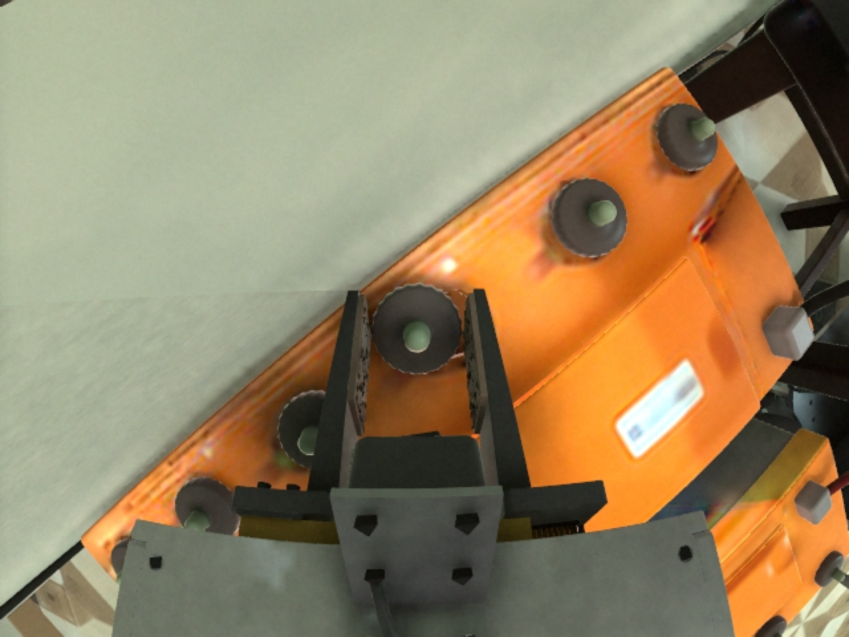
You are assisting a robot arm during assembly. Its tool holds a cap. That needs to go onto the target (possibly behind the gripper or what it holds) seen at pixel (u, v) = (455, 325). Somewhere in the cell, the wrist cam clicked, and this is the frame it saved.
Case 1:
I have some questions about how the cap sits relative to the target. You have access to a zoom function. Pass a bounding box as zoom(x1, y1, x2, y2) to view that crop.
zoom(250, 160, 520, 430)
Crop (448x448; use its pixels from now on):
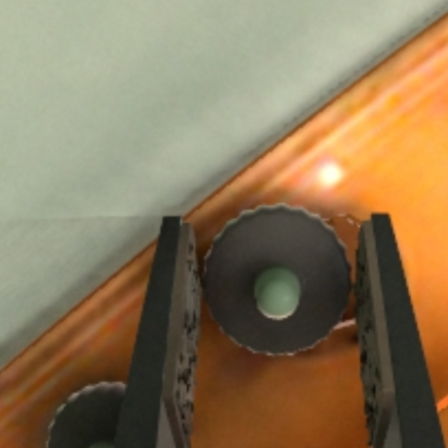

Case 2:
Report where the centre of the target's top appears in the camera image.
(341, 275)

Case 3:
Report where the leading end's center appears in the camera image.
(277, 276)

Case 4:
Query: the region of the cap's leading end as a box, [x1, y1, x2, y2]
[203, 202, 350, 346]

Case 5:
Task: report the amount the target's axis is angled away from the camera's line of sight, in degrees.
8°

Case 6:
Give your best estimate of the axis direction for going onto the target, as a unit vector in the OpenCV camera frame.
[-0.04, -0.07, 1.00]

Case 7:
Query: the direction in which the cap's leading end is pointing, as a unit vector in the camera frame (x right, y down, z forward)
[-0.02, -0.19, 0.98]

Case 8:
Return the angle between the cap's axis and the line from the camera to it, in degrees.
12°

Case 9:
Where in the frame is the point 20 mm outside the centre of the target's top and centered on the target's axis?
(351, 282)

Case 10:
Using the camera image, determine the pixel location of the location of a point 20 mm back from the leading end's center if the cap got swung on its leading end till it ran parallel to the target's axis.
(279, 284)

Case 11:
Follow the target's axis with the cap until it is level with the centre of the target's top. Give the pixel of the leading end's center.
(277, 274)

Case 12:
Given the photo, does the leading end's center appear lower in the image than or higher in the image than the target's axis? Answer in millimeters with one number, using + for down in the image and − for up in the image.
-0.1

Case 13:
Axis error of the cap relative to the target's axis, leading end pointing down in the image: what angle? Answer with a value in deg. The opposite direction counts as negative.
-7

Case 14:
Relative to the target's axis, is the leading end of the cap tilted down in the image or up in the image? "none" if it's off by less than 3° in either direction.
up

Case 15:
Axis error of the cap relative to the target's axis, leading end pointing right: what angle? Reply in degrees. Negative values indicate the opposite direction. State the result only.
+1
